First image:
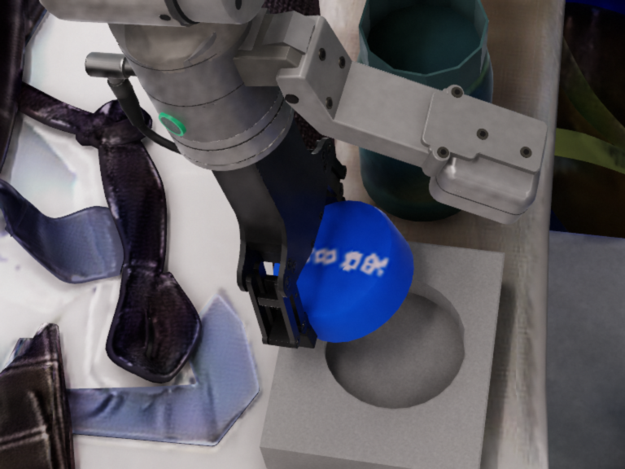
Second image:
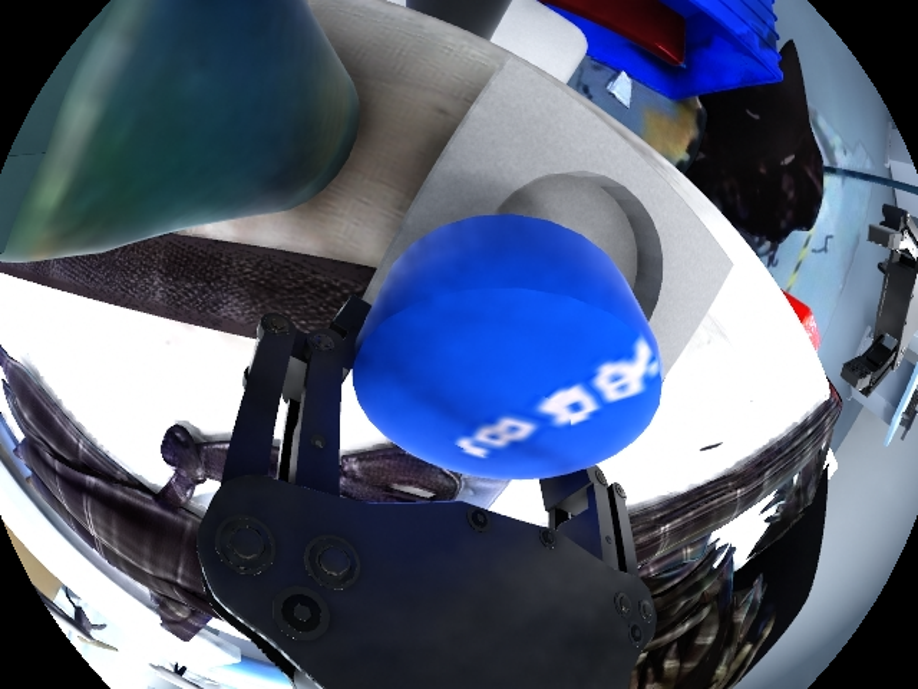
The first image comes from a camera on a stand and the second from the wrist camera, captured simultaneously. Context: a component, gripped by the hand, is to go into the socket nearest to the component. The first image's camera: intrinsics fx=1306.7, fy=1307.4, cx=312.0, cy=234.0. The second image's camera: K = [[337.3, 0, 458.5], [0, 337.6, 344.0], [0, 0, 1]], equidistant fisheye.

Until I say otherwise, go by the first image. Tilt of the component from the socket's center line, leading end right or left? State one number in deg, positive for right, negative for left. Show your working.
Leading end at (352, 281)
30 mm back along its center line: (327, 254)
If it were straight, that would be at (350, 256)
The difference has a component of 22.9 px left
At about 1.91 px/mm, that's 22.9 / 1.91 = 12.0 mm
Its back end leans asin(12.0 / 30) = 24° that way, so its leading end points right
Answer: +24

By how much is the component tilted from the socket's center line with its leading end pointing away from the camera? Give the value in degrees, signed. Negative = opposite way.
-8

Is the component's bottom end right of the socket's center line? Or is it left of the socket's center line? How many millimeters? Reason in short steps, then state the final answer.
Leading end at (352, 281), socket at (394, 341)
Gap along the axis ≈ 20.9 mm
Pushed straight in, it lands at (354, 298)
Its miss has a component of 36.8 px left
Scale that way ≈ 1.82 px/mm
Offset = 36.8 / 1.82 = 20.2 mm
Answer: left, 20.2 mm

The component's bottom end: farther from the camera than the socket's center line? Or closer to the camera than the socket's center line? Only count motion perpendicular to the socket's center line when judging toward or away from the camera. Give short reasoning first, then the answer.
The first image: leading end at (352, 281), socket at (394, 341)
The second image: leading end at (505, 337), socket at (579, 281)
Let g be the gap along the axis, d the offset away from the first image's camera, and s the offset to the right in the first image
s ≈ -20.3 mm
In the first image it looks 32.7 mm out along the axis: 0.4 g + 0.92 d + 0.03 s = 32.7
In the second image it looks -10.7 mm out along the axis: 0.51 g - 0.86 d - 0.1 s = -10.7
Solving: g = 20.8 mm, d = 27.2 mm
Answer: farther
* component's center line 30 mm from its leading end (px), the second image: (500, 429)
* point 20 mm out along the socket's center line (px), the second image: (608, 297)
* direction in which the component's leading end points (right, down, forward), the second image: [0.13, -0.69, 0.71]
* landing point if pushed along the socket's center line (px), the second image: (490, 313)
